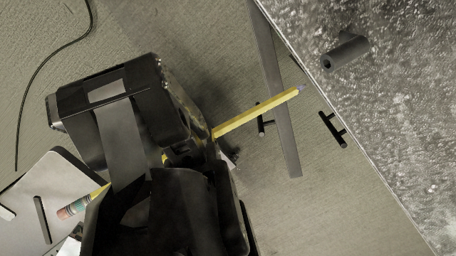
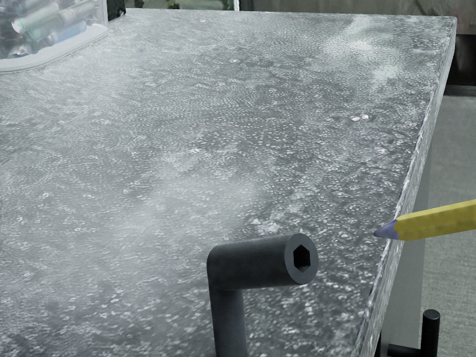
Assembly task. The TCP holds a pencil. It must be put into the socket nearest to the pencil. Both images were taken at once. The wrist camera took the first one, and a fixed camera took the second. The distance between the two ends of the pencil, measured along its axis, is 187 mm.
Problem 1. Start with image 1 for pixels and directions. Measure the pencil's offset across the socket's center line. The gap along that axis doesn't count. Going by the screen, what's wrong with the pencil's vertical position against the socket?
It's low
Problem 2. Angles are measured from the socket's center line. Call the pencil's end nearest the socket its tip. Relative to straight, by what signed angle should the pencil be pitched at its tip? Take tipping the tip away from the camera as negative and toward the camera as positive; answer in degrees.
+6°
